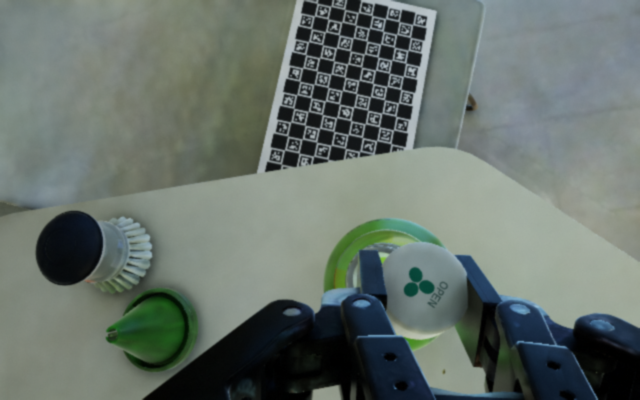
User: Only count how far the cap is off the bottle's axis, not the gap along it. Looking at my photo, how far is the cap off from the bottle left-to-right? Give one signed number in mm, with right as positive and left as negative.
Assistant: +12.7 mm
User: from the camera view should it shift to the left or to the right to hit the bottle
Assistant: to the left
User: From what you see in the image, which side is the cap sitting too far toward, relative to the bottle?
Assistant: The right
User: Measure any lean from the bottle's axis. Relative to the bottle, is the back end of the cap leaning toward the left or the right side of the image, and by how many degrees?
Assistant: Toward the right side, 10 degrees
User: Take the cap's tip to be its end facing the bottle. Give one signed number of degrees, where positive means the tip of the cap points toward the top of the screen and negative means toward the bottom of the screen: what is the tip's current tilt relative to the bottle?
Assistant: -10
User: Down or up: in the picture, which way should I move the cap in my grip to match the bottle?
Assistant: up
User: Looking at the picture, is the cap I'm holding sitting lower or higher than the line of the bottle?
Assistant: lower
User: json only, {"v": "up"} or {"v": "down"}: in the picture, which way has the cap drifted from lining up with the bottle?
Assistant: {"v": "down"}
